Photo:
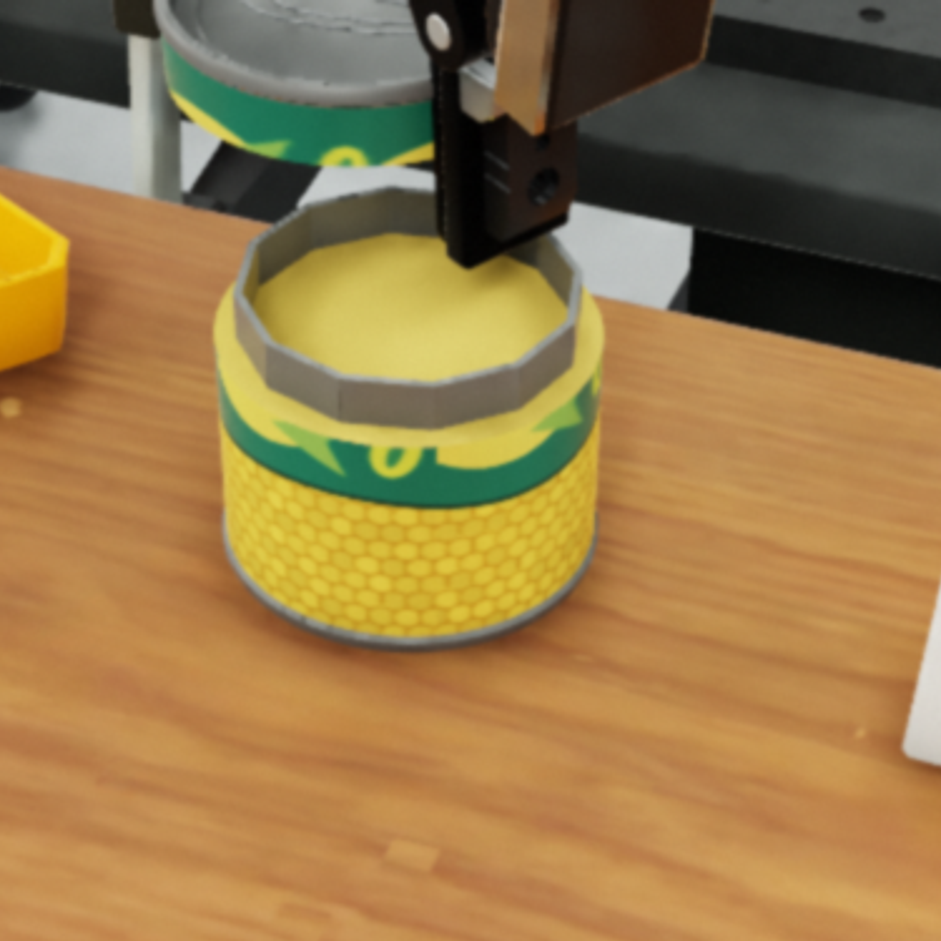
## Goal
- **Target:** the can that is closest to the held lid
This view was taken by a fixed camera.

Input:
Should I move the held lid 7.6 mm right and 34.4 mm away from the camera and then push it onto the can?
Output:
No. That move goes the wrong way. Move the held lid 7.6 mm right and 34.4 mm towards the camera. Then slide it straight on.
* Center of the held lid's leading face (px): (359, 61)
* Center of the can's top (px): (409, 281)
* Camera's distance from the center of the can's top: 46.0 cm
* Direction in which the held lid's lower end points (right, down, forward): [-0.04, 0.72, 0.69]
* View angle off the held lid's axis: 59.4 degrees
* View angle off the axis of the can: 55.4 degrees
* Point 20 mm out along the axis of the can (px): (409, 174)
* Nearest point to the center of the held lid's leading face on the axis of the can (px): (409, 177)
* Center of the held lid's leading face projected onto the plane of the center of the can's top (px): (361, 164)
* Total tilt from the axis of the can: 1.4 degrees
